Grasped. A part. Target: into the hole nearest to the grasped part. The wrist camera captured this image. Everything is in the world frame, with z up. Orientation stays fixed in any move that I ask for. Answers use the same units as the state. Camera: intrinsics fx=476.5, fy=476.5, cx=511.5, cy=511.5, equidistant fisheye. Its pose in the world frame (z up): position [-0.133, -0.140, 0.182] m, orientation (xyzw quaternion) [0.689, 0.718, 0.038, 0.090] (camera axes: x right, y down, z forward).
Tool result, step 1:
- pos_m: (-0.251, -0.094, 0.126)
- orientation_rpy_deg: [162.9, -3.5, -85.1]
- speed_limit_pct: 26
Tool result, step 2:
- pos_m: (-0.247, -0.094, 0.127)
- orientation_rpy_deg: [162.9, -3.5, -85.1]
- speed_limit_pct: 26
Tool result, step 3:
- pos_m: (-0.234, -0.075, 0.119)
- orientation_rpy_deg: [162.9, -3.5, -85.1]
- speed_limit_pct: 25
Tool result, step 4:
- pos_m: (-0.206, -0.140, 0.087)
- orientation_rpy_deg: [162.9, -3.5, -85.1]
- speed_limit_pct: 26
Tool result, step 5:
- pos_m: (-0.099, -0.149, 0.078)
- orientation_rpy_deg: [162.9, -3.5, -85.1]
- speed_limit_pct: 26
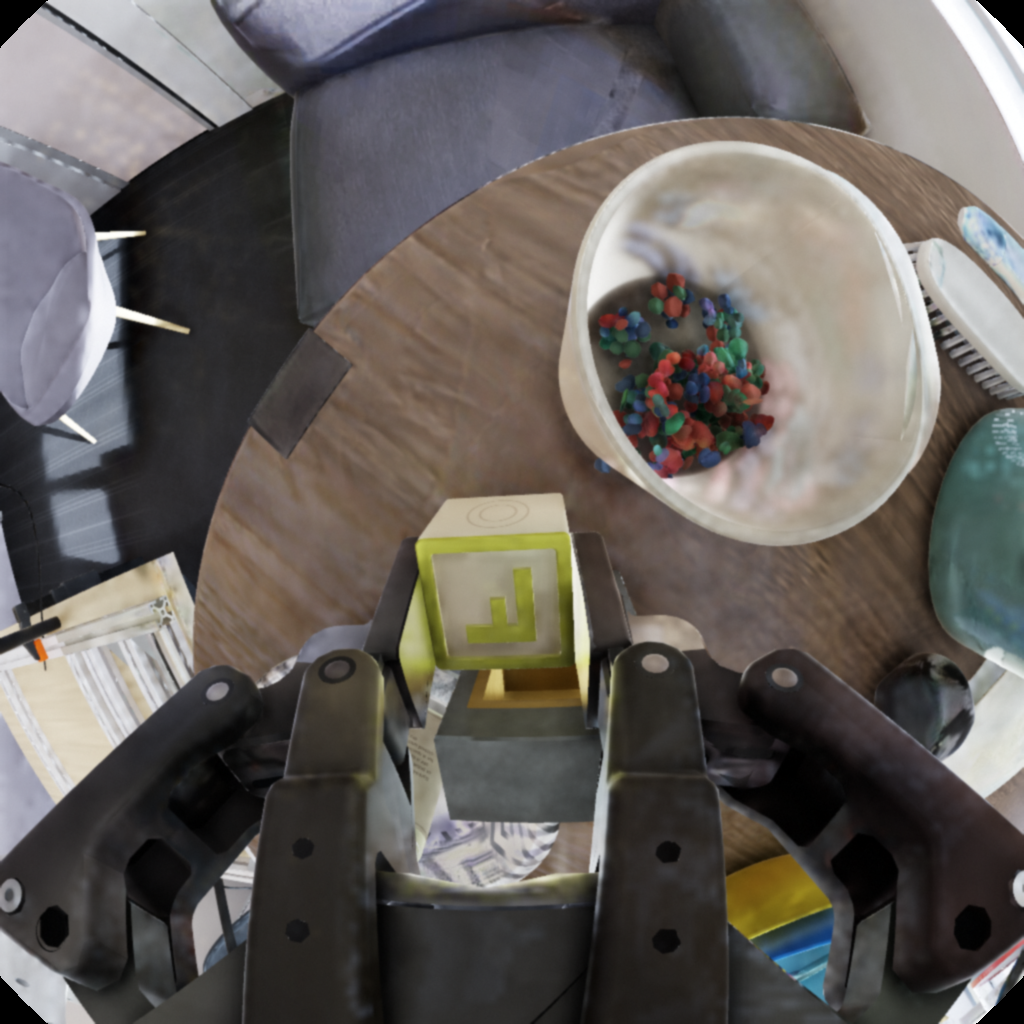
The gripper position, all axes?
(-0.099, -0.149, 0.078)

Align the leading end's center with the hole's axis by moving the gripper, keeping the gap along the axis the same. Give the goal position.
(-0.100, -0.140, 0.074)

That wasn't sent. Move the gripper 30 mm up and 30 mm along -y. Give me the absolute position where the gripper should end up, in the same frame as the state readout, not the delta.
(-0.099, -0.179, 0.108)

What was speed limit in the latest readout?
26%
